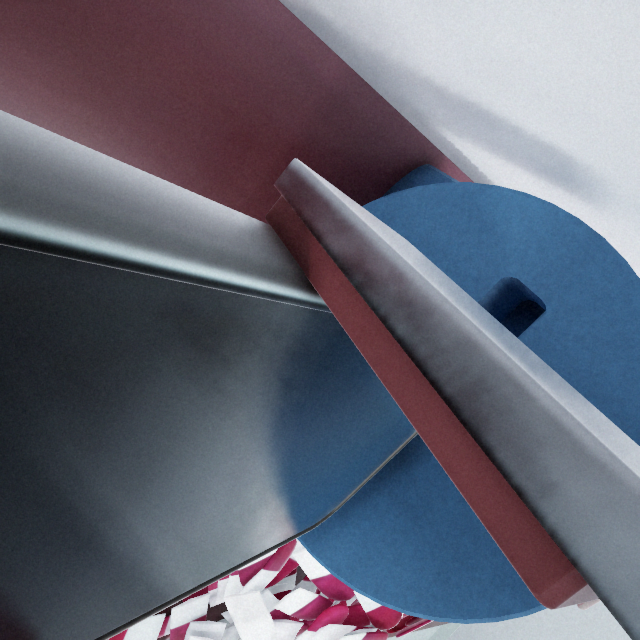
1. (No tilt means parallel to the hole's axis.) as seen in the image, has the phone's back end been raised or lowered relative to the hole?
it's been lowered.

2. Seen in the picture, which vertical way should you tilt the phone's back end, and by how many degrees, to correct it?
Up, 4°

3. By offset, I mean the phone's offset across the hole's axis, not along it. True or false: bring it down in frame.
False

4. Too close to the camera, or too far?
Too far.
